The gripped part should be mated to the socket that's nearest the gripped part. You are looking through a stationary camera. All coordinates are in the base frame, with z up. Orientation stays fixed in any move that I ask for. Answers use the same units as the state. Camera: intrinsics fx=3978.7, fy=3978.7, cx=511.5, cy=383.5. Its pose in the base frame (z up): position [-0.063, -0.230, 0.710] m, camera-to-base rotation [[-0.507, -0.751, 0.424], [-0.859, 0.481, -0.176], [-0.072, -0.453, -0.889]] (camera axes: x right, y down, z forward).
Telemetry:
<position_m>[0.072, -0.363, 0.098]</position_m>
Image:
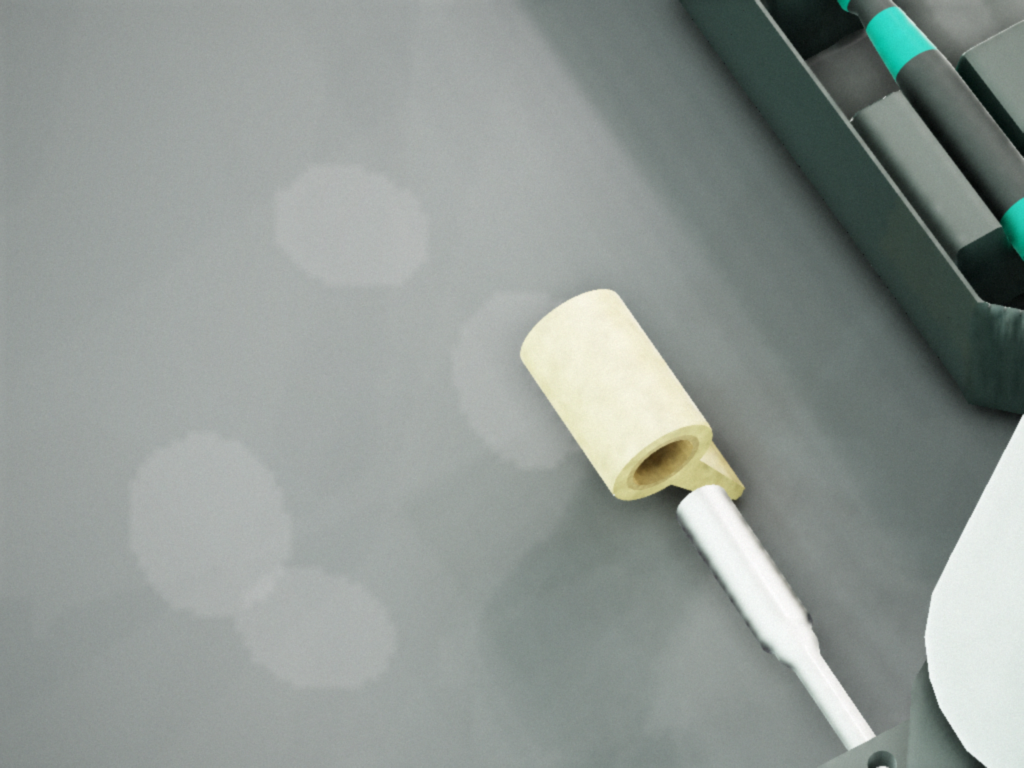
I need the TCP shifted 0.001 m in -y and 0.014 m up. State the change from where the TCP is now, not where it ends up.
[0.000, -0.001, 0.014]
